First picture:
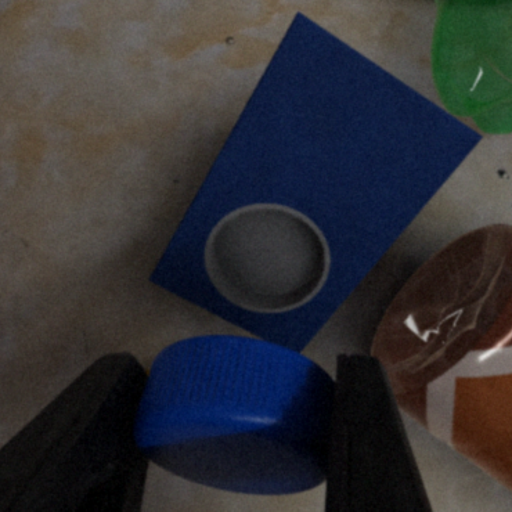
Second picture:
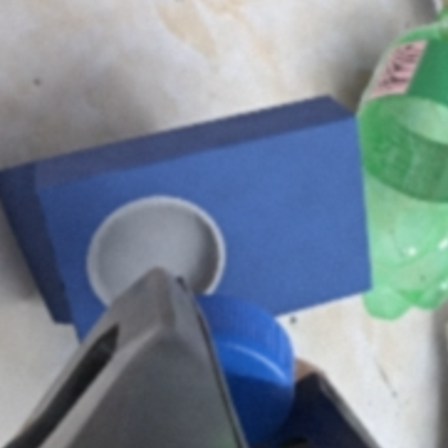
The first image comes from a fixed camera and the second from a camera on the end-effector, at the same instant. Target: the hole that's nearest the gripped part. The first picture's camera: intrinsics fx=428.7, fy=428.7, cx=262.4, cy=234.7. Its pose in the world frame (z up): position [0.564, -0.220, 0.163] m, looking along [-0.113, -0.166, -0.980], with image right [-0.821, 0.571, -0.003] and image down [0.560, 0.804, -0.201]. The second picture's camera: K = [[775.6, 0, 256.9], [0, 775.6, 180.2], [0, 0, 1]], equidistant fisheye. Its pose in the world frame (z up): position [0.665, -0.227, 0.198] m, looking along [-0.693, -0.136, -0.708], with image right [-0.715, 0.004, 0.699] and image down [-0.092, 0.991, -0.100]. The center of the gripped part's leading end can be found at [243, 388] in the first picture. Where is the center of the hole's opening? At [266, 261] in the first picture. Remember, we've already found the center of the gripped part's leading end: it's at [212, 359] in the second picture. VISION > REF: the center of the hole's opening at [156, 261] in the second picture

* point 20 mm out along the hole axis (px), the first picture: [261, 306]
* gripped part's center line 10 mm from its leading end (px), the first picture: [231, 454]
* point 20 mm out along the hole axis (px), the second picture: [170, 302]
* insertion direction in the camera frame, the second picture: [-0.26, -0.34, 0.90]
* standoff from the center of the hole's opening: 48.0 mm
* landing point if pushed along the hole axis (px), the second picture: [169, 247]
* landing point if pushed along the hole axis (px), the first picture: [264, 246]

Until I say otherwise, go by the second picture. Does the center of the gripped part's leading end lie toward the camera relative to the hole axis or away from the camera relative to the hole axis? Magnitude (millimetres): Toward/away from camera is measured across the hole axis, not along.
toward, 2.4 mm

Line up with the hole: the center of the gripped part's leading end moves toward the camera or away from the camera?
away

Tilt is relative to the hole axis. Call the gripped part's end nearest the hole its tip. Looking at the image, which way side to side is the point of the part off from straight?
Right

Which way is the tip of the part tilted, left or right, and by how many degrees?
Right, 17 degrees

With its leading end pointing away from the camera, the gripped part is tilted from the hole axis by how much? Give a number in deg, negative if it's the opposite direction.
-3

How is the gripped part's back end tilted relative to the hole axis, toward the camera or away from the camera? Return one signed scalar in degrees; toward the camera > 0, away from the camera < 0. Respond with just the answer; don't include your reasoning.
-3

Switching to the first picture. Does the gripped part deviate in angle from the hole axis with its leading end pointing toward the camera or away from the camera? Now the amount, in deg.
toward, 17°

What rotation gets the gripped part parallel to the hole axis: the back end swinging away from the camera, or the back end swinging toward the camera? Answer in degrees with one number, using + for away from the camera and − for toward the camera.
-17

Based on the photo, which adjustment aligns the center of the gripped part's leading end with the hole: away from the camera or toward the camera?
away

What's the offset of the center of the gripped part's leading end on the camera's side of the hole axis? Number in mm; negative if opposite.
4.4

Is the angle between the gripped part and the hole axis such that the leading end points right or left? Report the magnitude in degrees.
right, 2°
